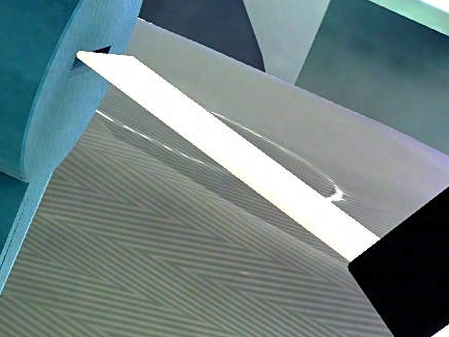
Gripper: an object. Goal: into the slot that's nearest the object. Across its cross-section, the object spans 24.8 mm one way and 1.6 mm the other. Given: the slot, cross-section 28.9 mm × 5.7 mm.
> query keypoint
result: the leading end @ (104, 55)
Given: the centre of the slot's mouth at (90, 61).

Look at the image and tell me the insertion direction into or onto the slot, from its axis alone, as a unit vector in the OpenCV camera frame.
[-0.91, -0.41, 0.02]
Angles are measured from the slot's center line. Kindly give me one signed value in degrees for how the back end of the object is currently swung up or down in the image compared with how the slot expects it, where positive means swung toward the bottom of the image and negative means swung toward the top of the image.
+11°
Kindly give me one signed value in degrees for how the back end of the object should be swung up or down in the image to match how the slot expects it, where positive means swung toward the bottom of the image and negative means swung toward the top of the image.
-11°
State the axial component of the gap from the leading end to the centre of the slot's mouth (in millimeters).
4
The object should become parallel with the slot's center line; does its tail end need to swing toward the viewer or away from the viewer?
Away
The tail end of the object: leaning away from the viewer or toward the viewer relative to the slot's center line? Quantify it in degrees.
13° toward
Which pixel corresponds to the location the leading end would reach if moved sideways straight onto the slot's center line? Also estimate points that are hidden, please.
(103, 67)
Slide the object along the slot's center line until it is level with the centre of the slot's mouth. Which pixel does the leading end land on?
(90, 49)
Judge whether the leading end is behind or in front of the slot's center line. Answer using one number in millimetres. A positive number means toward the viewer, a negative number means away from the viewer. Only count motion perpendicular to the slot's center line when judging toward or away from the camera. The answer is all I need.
4
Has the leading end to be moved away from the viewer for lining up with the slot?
Yes
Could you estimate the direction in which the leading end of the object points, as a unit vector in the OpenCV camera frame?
[-0.79, -0.56, 0.26]
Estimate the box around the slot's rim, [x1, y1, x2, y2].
[66, 45, 111, 79]
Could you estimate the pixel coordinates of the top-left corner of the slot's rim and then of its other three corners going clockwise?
(75, 56), (111, 45), (103, 66), (66, 79)
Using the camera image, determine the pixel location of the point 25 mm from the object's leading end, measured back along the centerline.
(185, 115)
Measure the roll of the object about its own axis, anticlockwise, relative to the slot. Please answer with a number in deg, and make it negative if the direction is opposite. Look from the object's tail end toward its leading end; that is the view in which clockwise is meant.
-1
